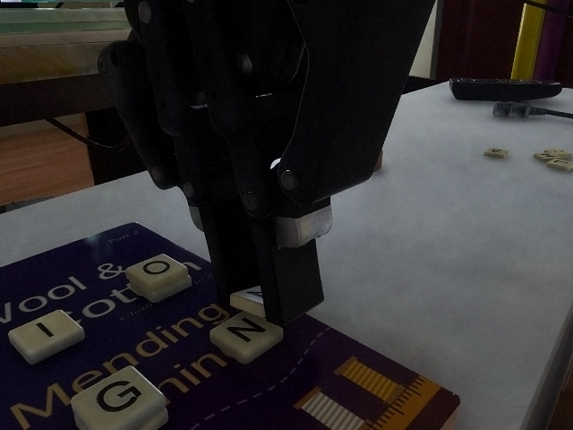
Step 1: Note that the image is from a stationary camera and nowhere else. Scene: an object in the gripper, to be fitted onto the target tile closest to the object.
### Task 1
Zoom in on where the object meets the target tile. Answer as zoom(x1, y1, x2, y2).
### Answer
zoom(160, 240, 350, 430)
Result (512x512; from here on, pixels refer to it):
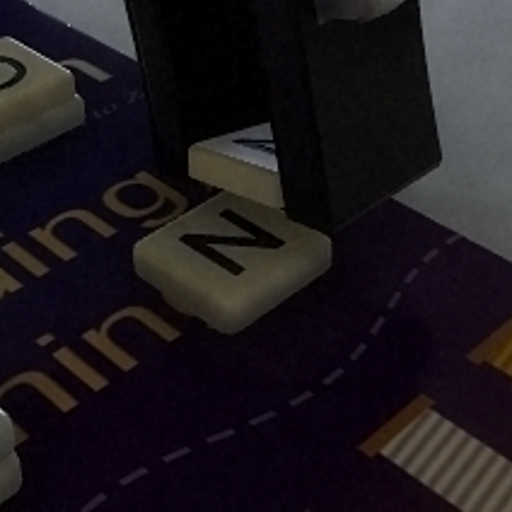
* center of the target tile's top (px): (232, 240)
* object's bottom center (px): (285, 174)
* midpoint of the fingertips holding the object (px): (296, 166)
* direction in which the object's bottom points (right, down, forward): [0.03, 0.99, 0.14]
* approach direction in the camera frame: [0.01, 0.92, 0.40]
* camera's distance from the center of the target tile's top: 16.8 cm
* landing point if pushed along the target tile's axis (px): (286, 207)

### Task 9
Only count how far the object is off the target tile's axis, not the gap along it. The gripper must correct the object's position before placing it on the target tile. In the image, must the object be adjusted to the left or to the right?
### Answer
To the left

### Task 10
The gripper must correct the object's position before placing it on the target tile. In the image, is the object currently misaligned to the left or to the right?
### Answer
To the right

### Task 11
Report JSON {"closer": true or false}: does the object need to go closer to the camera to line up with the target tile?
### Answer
{"closer": true}

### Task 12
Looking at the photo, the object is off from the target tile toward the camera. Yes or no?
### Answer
No

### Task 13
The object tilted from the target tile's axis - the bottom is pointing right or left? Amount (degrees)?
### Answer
0°

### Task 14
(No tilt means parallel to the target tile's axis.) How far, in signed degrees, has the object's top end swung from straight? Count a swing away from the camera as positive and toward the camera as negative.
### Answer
+15°

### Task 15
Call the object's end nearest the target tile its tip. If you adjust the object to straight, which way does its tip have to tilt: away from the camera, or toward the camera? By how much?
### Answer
Away from the camera, 15 degrees
